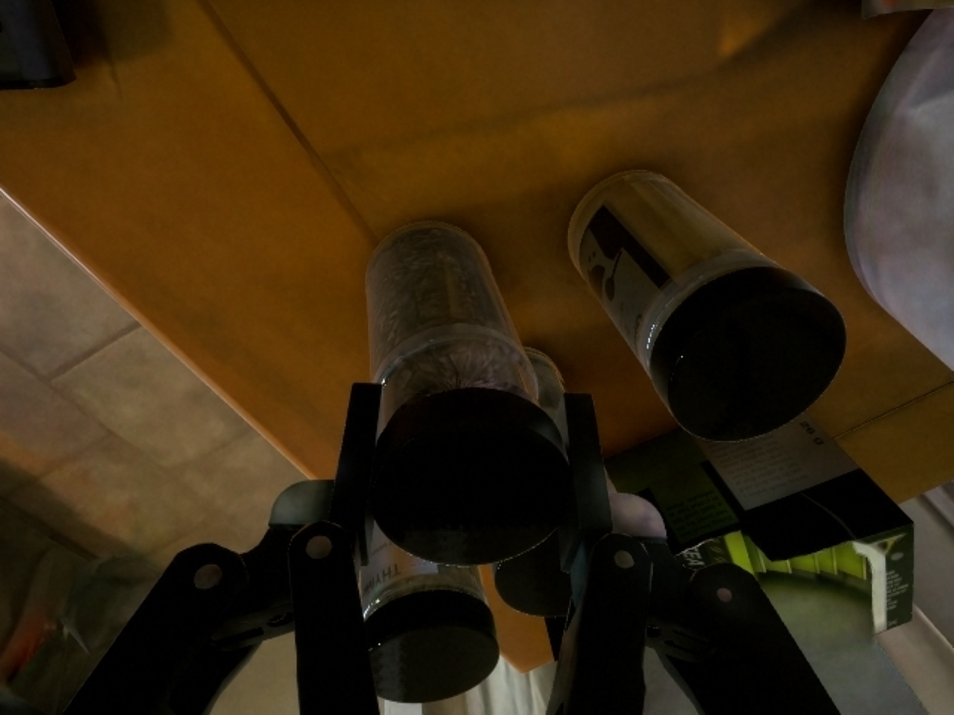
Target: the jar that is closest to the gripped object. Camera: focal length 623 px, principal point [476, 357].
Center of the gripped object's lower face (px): [469, 463]
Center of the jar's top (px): [457, 408]
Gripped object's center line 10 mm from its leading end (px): [472, 495]
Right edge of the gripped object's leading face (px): [563, 447]
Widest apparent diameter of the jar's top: 169 px
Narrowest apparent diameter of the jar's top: 131 px
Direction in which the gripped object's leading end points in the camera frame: [-0.08, -0.55, 0.83]
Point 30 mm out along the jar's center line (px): [476, 494]
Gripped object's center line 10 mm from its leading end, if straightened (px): [476, 495]
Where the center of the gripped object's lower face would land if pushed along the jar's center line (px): [458, 415]
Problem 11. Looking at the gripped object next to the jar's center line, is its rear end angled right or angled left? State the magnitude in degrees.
Left, 4.7°
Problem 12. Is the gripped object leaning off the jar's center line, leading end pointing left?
No
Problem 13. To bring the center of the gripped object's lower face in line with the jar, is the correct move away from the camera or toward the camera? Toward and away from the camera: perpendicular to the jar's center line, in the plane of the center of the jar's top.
Toward
